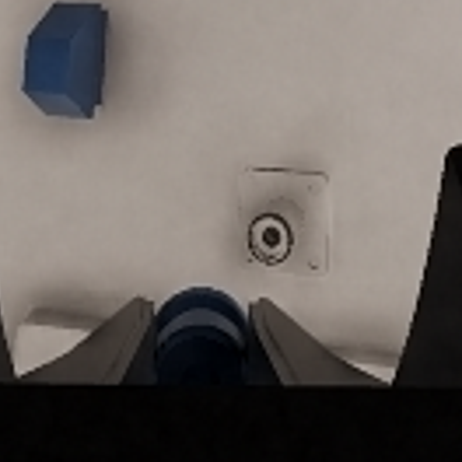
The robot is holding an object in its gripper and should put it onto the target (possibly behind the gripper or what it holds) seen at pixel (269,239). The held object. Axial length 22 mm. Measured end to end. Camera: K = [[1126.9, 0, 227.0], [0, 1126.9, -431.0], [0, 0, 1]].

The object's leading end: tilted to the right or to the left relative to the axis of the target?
Left

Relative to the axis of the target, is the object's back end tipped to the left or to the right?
Right
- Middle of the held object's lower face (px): (200, 349)
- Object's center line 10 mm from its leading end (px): (199, 375)
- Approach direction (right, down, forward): [0.20, 0.33, 0.92]

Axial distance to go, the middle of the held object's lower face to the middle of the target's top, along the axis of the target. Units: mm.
Hard to tell from nearly end-on: about 60 to 85 mm. A look from the side would help.
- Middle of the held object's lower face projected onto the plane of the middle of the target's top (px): (279, 241)
